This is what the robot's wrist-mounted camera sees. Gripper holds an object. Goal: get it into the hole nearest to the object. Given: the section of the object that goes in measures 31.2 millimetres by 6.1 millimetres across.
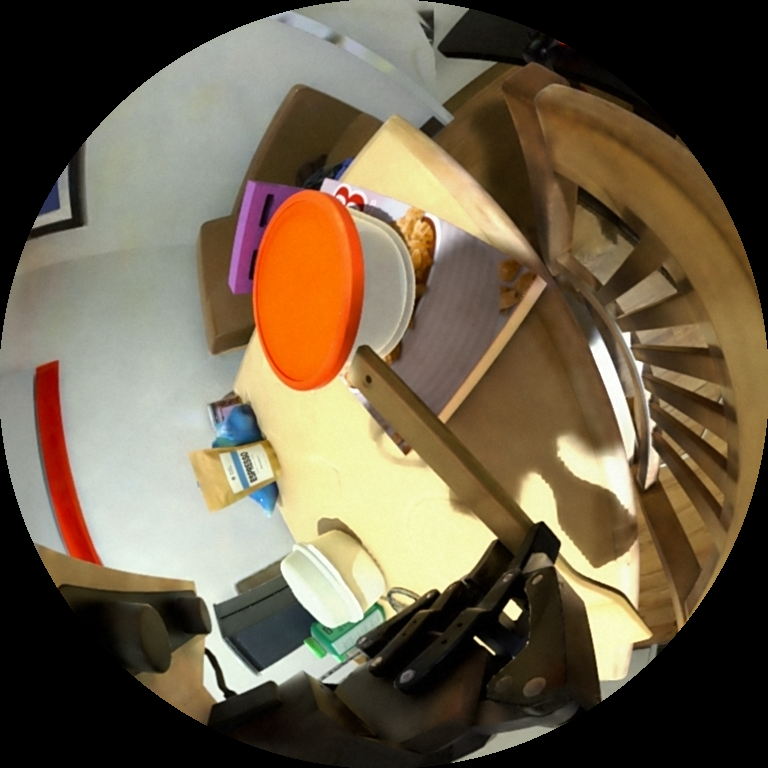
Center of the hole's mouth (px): [254, 264]
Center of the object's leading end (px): [355, 360]
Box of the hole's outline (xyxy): [248, 249, 262, 279]
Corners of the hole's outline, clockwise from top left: [253, 249], [262, 249], [256, 279], [248, 279]
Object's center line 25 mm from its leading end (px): [379, 386]
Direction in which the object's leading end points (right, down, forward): [-0.63, -0.69, 0.36]
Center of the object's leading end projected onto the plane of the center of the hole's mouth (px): [269, 258]
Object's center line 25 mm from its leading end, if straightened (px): [378, 387]
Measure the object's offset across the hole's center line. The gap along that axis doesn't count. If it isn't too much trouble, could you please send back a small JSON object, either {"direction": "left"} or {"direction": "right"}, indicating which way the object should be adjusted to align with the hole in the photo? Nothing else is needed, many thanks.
{"direction": "left"}
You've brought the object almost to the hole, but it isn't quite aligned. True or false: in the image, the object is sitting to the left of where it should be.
False
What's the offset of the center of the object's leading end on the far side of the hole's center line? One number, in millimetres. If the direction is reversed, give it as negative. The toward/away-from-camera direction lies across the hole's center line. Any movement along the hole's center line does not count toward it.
5.3
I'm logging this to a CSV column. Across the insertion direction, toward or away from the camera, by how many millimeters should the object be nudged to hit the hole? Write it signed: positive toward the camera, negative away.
5.3
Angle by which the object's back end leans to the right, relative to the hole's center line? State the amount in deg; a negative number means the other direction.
1
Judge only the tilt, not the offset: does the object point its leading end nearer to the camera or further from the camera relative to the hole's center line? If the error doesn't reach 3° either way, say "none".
none
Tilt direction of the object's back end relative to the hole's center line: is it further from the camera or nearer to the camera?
Further
